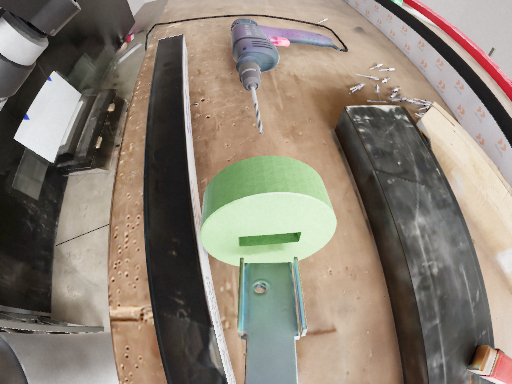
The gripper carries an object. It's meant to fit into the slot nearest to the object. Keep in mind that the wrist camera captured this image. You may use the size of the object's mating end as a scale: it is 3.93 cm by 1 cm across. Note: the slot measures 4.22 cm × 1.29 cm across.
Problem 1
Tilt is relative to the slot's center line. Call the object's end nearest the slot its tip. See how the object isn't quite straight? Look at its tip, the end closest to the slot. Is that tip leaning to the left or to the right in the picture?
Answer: Right
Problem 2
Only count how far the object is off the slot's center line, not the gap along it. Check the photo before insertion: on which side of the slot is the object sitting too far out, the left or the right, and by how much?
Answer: The left, 3 mm
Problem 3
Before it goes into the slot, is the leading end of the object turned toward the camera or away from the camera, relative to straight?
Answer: away
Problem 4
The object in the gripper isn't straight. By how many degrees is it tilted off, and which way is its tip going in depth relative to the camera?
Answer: 14°, tip away from the camera
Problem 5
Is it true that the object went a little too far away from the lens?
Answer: Yes
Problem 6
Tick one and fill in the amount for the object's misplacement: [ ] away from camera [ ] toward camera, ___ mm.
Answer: Away from camera, 12 mm
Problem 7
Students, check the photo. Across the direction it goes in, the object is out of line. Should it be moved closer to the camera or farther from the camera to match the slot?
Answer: Closer
